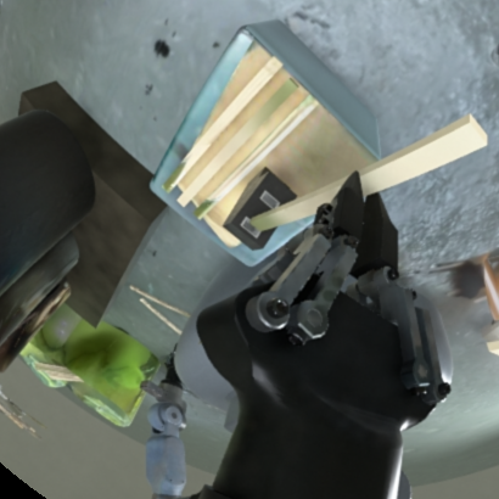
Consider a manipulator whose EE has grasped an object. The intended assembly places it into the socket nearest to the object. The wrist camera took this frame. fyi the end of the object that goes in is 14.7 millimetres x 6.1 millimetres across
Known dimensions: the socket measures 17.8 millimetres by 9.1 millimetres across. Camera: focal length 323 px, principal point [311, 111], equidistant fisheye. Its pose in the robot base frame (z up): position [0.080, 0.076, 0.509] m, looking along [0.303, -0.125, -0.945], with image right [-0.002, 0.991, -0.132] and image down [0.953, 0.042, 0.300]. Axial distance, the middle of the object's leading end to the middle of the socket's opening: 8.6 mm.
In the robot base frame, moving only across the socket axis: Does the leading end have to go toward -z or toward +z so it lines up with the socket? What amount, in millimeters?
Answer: +z, 2 mm
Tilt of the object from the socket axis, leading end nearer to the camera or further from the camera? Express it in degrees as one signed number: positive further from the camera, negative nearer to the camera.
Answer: +0.4
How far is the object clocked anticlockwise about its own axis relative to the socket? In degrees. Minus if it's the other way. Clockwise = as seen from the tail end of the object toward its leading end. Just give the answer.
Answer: +1.5
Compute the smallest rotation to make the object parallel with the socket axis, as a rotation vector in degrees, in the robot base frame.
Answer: [0, 0, 0]
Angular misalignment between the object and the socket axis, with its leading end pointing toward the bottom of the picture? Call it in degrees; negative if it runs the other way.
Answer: 0.0
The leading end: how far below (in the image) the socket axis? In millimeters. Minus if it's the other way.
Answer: -1
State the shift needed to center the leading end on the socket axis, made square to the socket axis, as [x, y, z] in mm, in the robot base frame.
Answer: [0.8, -0.6, 1.7]
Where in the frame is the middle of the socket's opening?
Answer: [251, 227]
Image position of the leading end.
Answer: [255, 224]
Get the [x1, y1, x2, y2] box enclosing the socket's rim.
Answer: [242, 218, 260, 236]
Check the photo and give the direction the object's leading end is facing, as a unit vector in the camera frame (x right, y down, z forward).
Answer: [-0.53, 0.43, 0.73]
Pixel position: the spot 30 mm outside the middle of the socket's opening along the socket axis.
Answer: [263, 223]
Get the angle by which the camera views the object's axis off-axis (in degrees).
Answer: 23.9°
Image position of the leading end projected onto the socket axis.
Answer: [254, 226]
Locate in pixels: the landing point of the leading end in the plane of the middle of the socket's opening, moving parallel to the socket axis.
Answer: [252, 225]
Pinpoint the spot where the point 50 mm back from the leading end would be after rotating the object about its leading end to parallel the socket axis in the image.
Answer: [278, 216]
